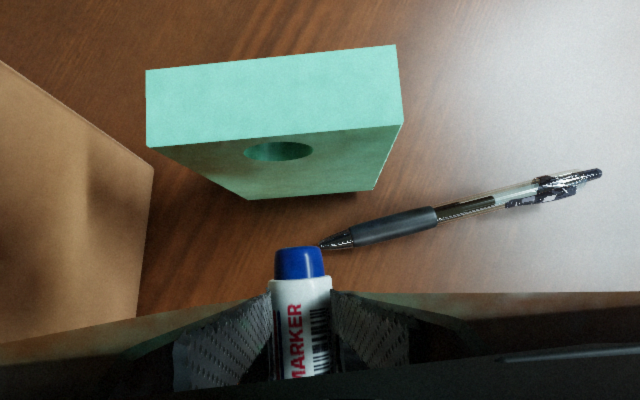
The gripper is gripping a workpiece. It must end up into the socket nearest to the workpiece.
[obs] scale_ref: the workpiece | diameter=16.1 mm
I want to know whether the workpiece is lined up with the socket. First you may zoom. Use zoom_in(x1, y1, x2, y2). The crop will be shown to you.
zoom_in(130, 100, 430, 400)
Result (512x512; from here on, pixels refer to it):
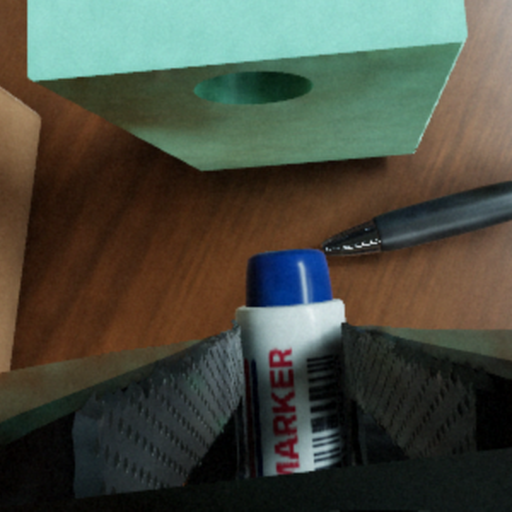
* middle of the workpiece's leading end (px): (285, 250)
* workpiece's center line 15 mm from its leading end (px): (292, 353)
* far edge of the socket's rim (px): (256, 104)
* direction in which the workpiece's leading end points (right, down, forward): [-0.08, -0.99, 0.15]
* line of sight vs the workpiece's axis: 88°
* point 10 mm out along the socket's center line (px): (258, 151)
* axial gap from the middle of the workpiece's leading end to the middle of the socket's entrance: 25.8 mm
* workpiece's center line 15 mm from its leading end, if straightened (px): (292, 353)
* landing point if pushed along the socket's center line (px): (275, 84)
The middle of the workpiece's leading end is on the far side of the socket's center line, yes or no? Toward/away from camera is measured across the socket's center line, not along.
no
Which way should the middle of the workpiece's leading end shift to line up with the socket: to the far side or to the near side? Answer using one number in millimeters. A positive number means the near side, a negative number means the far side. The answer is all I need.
-2.1
